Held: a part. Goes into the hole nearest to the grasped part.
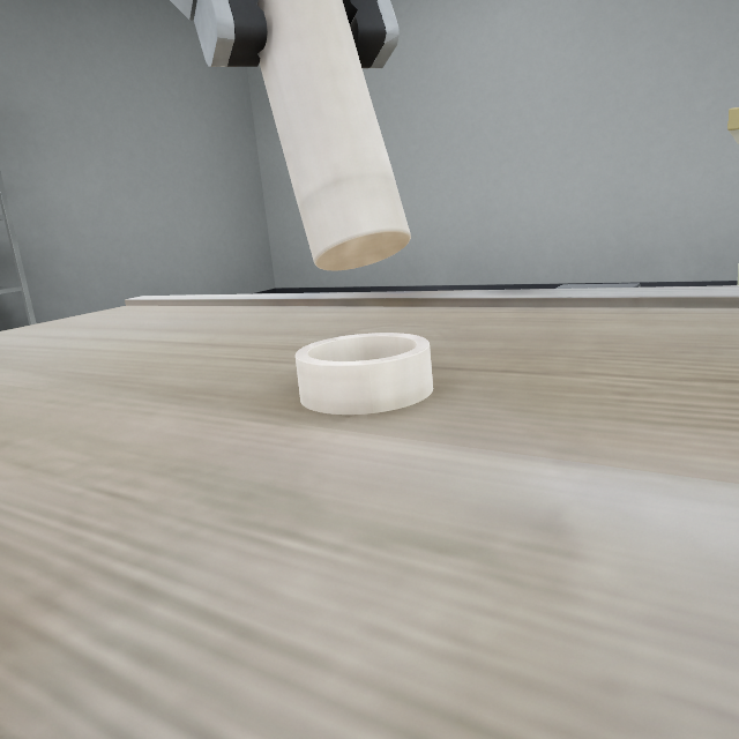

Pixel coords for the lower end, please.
x=363, y=252
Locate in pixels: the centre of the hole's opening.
x=362, y=347
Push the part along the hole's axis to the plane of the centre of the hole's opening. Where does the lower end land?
x=371, y=345
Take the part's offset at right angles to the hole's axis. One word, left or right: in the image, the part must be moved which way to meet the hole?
left
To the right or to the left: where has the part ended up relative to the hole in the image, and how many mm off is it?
To the right, 3.0 mm
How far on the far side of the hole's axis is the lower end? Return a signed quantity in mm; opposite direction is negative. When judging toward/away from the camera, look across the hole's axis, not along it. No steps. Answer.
2.4
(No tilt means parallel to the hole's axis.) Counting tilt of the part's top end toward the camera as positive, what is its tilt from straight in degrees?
-21°
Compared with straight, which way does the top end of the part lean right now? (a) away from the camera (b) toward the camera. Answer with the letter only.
a
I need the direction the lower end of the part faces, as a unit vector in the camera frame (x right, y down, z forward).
[0.27, 0.96, -0.11]
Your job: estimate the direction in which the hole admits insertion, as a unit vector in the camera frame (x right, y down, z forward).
[0.09, 0.96, 0.25]
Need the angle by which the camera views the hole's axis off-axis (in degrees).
78 deg
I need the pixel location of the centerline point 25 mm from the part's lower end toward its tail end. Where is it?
x=340, y=173
